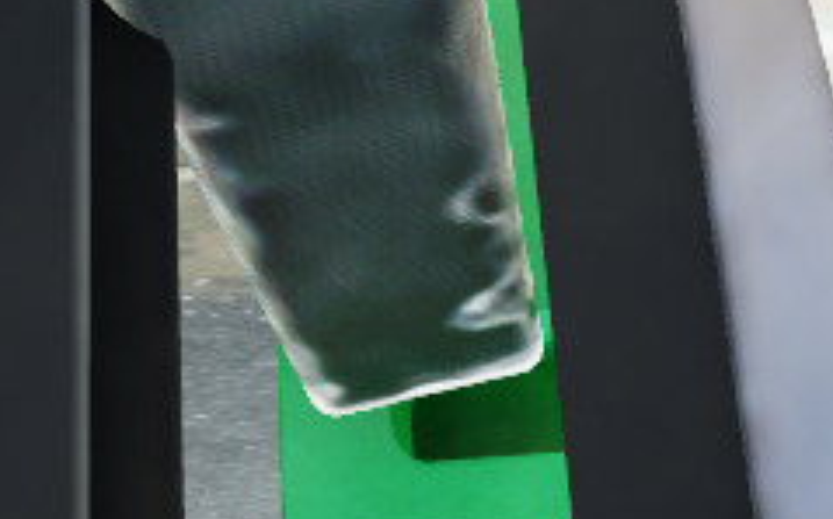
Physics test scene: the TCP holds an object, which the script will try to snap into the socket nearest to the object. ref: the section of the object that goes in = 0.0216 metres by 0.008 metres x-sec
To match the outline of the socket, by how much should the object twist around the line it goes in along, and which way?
Clockwise, 9.7°.

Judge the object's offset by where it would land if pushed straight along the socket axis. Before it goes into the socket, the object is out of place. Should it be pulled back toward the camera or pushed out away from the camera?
Pulled back

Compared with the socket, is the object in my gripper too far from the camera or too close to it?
It's too far from the camera.

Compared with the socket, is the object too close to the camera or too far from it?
Too far

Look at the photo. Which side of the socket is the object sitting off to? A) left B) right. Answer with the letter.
A

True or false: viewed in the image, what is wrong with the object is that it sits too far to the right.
False

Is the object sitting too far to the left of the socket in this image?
Yes
